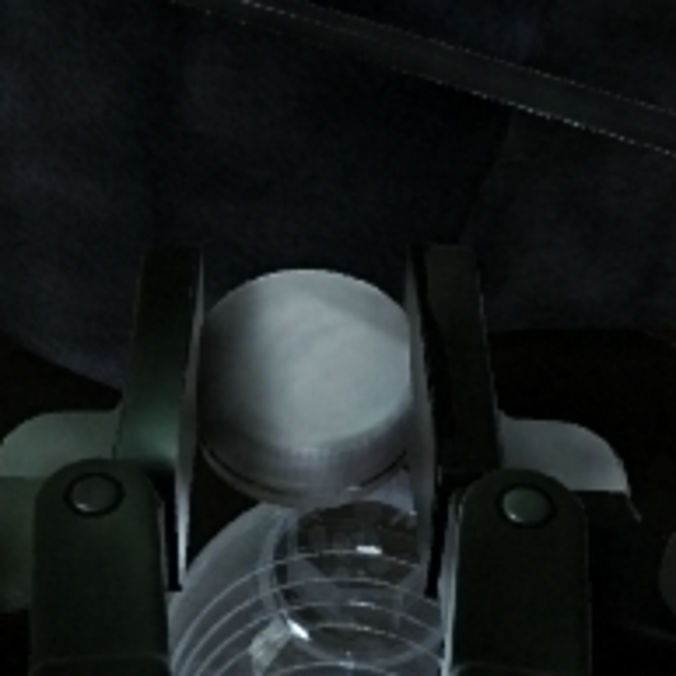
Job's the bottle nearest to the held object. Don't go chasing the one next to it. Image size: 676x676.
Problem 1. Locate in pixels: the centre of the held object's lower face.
[306, 411]
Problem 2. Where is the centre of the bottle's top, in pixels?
[365, 527]
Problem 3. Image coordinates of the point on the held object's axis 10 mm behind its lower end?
[307, 362]
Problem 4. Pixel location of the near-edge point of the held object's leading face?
[298, 510]
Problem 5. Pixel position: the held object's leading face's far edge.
[313, 323]
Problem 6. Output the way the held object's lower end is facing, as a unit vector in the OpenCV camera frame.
[0.03, 0.64, 0.76]
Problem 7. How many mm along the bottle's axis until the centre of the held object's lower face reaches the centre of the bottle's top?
26.0 mm
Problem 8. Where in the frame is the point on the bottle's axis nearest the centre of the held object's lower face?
[375, 417]
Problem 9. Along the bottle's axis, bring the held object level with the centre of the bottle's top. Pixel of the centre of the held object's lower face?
[302, 522]
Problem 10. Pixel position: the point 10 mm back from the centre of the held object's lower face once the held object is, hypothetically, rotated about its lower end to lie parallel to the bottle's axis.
[307, 362]
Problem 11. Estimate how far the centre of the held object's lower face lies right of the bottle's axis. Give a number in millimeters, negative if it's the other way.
-8.6
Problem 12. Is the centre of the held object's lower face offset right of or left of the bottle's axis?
Left
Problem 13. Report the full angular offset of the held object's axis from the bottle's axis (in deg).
0°
